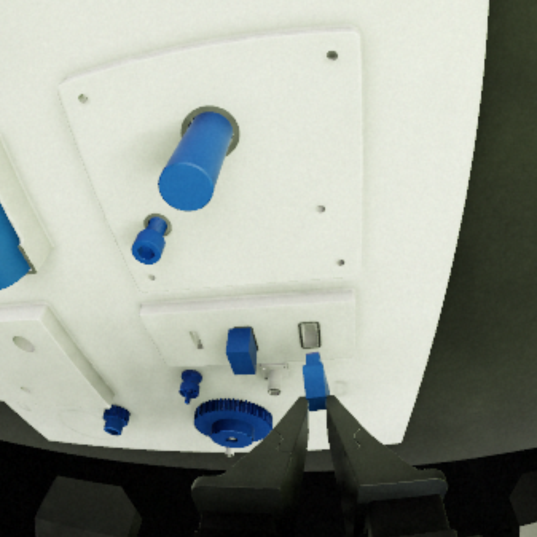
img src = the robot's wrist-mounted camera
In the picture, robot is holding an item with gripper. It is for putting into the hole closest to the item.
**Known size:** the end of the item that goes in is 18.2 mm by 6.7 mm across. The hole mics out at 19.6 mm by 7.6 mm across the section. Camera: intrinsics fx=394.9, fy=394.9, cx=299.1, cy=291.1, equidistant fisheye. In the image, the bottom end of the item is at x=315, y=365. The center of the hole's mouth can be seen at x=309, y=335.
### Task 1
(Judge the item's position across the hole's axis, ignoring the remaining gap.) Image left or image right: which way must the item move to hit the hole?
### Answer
Image left

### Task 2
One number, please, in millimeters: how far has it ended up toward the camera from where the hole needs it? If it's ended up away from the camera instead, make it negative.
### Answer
+2.5 mm

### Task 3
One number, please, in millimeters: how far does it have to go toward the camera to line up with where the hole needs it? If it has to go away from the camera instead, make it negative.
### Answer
-2.5 mm

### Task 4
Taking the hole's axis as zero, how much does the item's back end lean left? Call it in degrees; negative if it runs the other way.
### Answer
0

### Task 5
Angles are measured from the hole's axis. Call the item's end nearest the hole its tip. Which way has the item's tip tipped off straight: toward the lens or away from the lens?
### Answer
Away from the lens, by 12°.

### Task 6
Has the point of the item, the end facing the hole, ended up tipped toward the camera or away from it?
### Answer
Away from it
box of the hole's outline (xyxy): [301, 323, 317, 346]
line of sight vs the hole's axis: 51°
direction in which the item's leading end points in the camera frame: [0.00, -0.54, 0.84]
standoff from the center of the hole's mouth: 21.6 mm
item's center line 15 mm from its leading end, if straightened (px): x=317, y=390
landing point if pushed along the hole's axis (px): x=314, y=332
